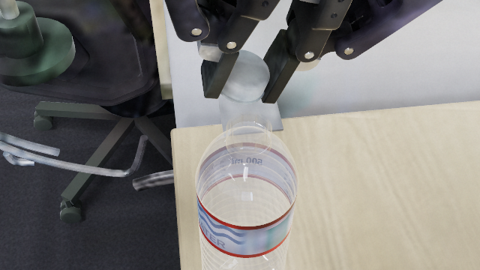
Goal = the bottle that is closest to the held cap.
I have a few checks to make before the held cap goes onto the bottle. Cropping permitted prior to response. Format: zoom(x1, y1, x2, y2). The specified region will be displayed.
zoom(180, 70, 320, 210)
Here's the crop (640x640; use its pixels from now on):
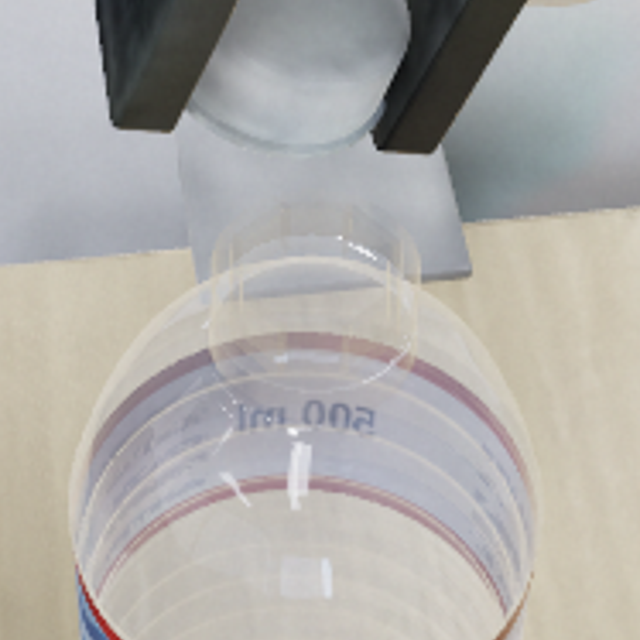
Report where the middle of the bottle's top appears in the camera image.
[316, 265]
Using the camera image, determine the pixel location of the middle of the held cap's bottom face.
[269, 60]
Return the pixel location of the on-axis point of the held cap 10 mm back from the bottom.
[296, 5]
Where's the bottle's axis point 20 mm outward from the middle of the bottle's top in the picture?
[321, 150]
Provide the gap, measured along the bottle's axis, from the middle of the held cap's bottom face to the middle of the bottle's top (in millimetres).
21.1
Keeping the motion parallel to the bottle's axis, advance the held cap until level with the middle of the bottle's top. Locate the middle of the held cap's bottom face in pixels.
[267, 182]
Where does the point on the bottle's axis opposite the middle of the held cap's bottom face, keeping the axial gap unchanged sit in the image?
[321, 143]
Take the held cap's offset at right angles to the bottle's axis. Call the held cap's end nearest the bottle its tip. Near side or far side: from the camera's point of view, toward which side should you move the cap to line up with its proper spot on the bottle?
Near side
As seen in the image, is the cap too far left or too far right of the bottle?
Too far left
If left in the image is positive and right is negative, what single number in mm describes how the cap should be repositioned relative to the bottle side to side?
-6.3 mm
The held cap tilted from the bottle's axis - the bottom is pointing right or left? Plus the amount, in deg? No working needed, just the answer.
17.5° left
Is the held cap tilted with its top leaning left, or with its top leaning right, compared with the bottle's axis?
Right
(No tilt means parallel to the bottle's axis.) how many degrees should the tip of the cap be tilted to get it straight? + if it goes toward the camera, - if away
+3.8°
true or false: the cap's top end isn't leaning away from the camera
true
